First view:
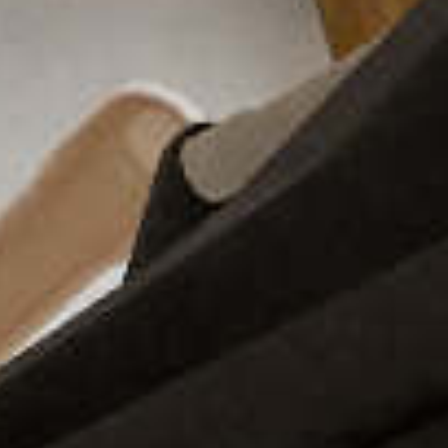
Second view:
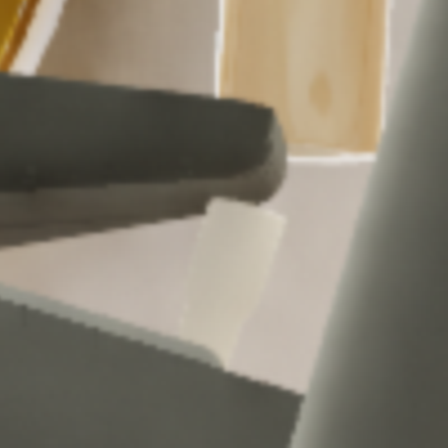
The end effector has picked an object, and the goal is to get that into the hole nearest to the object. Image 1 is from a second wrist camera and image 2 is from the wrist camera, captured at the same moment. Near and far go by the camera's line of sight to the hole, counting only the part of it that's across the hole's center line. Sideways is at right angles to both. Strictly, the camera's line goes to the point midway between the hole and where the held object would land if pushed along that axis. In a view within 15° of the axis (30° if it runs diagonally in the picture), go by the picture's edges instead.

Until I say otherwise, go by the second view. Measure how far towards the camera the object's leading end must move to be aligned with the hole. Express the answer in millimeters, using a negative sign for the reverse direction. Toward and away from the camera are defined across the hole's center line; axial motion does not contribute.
-3.2
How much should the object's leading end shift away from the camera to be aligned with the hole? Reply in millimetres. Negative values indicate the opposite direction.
3.2
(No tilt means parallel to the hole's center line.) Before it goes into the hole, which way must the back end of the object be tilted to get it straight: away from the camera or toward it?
The back end must be tilted 10° toward the camera.
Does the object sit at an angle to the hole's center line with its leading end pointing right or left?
Right
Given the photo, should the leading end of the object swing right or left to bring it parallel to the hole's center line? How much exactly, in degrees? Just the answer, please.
Left, 17 deg
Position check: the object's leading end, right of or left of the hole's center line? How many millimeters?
Left, 2.4 mm
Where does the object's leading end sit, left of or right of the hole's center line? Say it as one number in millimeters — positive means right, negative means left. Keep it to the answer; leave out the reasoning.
-2.4
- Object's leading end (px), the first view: (200, 173)
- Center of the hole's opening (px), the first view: (158, 144)
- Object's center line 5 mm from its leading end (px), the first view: (260, 137)
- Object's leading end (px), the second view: (250, 204)
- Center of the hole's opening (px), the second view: (296, 147)
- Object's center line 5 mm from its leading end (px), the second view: (220, 295)
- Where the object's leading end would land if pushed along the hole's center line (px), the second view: (251, 140)
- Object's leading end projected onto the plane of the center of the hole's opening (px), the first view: (175, 199)
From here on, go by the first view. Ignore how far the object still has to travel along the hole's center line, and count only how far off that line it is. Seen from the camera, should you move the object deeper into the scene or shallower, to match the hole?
Deeper
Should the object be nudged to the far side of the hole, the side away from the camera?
Yes
